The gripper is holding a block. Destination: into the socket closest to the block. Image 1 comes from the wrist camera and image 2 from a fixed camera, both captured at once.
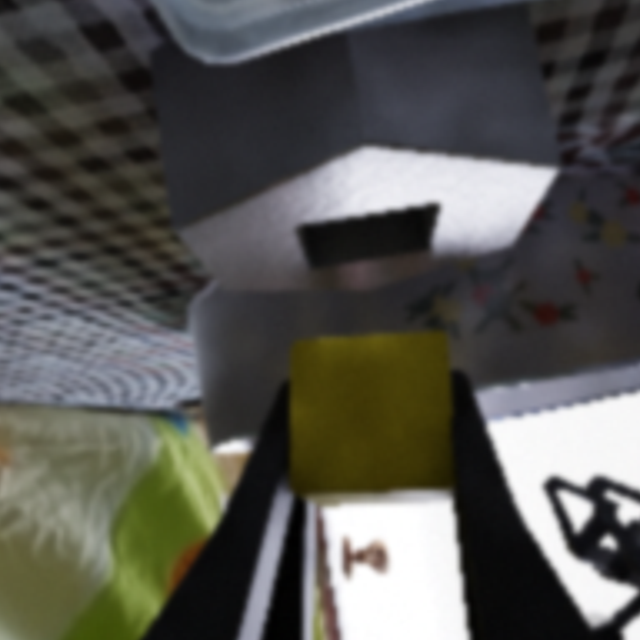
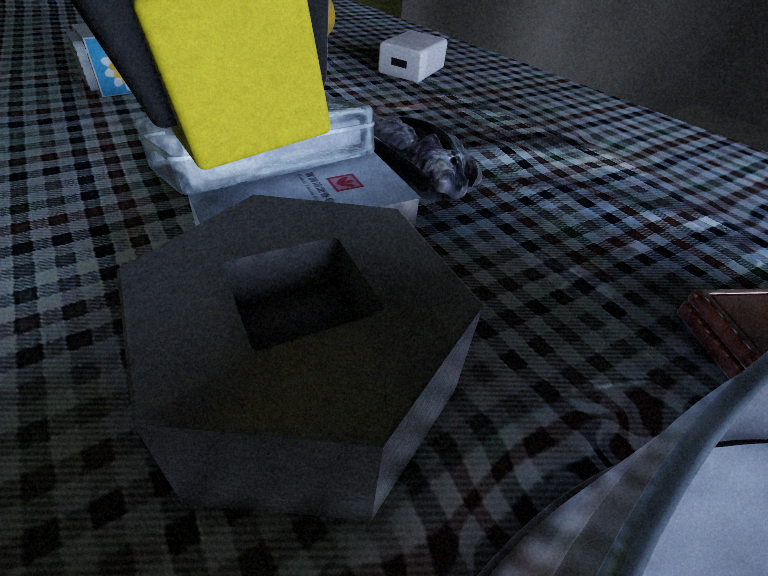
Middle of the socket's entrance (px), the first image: [368, 239]
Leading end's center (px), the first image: [375, 356]
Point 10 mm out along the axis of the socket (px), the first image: [376, 281]
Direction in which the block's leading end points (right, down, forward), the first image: [-0.03, -0.96, 0.27]
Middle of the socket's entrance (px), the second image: [300, 285]
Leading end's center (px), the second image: [250, 135]
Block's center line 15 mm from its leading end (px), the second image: [227, 57]
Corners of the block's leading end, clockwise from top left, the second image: [174, 136], [286, 105], [334, 133], [200, 174]
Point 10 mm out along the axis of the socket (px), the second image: [298, 252]
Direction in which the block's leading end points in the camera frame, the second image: [0.10, 0.77, 0.63]
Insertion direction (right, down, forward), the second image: [-0.08, 0.72, 0.68]
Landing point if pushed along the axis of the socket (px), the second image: [265, 244]
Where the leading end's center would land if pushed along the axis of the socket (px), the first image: [350, 210]
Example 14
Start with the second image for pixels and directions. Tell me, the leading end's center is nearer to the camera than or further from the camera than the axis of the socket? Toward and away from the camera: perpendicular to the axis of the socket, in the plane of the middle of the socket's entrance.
Further
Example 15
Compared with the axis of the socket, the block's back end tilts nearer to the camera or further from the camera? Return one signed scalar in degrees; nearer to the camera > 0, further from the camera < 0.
-6.6
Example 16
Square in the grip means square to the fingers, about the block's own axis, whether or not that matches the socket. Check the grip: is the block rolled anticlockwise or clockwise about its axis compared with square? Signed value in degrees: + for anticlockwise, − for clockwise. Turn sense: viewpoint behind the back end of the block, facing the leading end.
-0.1
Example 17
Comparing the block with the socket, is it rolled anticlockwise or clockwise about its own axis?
Anticlockwise
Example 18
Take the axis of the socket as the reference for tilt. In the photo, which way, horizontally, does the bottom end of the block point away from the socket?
Right
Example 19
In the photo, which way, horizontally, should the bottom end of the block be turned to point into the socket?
Left
